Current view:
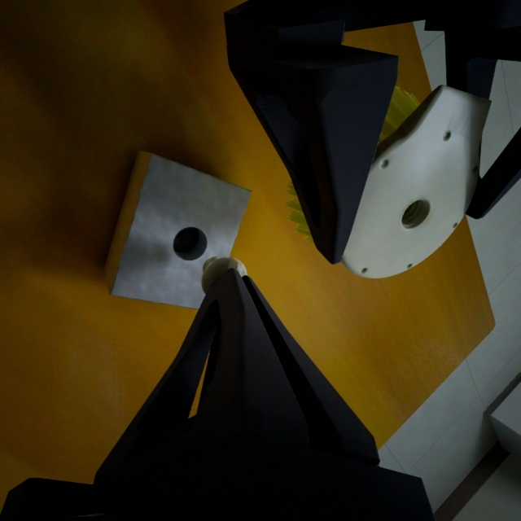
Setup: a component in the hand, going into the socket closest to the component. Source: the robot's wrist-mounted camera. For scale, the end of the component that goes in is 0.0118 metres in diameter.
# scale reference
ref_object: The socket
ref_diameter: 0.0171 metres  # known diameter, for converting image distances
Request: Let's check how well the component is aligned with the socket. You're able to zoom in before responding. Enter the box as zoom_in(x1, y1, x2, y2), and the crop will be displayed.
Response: zoom_in(140, 200, 240, 300)
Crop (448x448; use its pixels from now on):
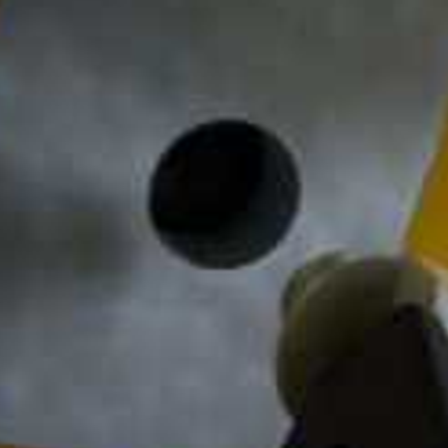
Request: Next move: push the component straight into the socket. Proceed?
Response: No. Swing the component's tail end 2 degrees toward the top of the picture, pivoting on its leading end. Move the component 5 mm left and 7 mm toward the top of the picture. Then push it straight in.
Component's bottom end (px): [332, 300]
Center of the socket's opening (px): [225, 195]
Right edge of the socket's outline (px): [300, 186]
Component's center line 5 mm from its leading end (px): [347, 317]
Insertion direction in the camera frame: [-0.44, -0.30, 0.85]
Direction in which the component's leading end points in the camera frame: [-0.41, -0.34, 0.85]
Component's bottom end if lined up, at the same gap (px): [277, 245]
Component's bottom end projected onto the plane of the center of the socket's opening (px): [277, 247]
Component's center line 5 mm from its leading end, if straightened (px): [349, 315]
